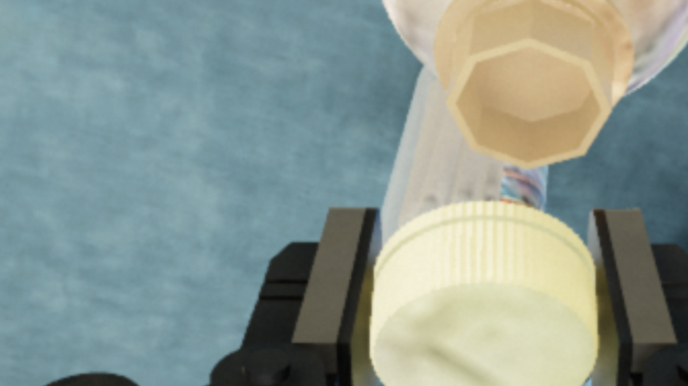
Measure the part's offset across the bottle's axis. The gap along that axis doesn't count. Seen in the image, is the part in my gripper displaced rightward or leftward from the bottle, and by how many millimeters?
Leftward, 4 mm
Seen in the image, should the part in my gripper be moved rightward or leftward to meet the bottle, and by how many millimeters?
Rightward, 4 mm
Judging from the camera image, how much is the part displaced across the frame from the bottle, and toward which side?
4 mm toward the left
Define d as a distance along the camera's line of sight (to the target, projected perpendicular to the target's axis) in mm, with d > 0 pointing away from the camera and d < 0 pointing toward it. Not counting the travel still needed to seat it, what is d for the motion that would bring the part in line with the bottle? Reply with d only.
-6
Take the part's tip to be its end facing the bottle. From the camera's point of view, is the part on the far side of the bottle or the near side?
The far side
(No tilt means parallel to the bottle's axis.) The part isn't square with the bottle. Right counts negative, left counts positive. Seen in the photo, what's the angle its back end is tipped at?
-4.8°
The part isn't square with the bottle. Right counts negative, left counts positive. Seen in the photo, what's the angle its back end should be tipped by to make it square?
4.8°
